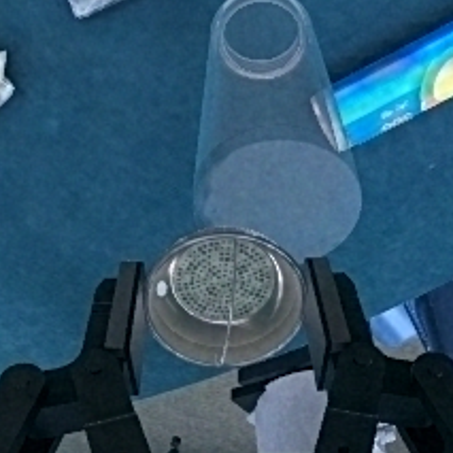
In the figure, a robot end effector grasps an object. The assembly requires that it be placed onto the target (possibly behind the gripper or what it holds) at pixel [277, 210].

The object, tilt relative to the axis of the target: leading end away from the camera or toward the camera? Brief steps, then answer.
Leading end at (223, 280)
30 mm back along its center line: (227, 335)
If it were straight, that would be at (221, 355)
The difference has a component of 16.3 px toward the camera
At about 1.93 px/mm, that's 16.3 / 1.93 = 8.4 mm
Its rear end leans asin(8.4 / 30) = 16° that way, so its leading end points away from the camera
Final answer: Away
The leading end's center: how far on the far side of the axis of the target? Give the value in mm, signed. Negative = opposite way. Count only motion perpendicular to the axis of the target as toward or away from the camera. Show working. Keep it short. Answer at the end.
Leading end at (223, 280), target at (277, 210)
Gap along the axis ≈ 39.1 mm
Pushed straight on, it lands at (226, 204)
Its miss has a component of 7.6 px toward the camera
Scale that way ≈ 1.95 px/mm
Offset = 7.6 / 1.95 = 3.9 mm
Final answer: -3.9
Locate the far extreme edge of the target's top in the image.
(276, 268)
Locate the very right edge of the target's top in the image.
(362, 206)
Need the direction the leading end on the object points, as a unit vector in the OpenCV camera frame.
[-0.03, -0.23, 0.97]
